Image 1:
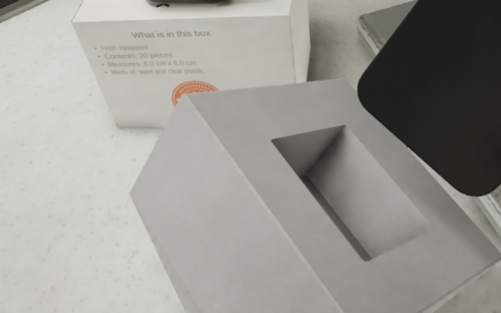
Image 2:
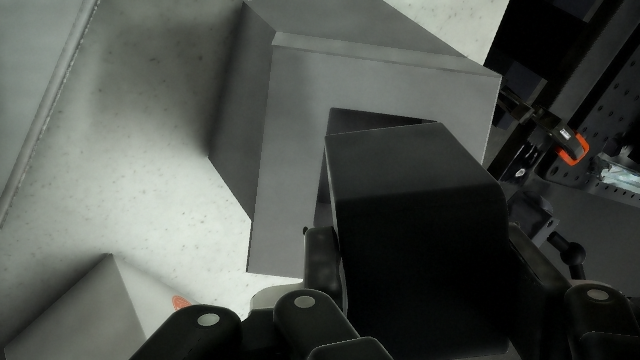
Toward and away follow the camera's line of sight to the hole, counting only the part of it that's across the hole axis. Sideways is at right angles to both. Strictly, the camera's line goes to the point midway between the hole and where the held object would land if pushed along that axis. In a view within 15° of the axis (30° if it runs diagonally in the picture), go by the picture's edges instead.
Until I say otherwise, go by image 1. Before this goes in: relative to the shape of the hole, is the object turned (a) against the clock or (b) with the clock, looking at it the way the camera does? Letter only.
a

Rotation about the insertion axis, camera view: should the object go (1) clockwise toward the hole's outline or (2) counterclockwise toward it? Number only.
1

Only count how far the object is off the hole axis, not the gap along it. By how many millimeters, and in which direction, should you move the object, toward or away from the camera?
1.2 mm away from the camera

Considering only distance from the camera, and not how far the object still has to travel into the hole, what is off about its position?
It is too close to the camera

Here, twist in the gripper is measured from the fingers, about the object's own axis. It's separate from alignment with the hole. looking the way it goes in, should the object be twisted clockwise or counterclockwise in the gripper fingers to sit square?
clockwise

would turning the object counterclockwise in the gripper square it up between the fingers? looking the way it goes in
no

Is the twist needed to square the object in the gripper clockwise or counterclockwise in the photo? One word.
clockwise

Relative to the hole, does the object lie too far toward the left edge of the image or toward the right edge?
It lies too far toward the right edge.
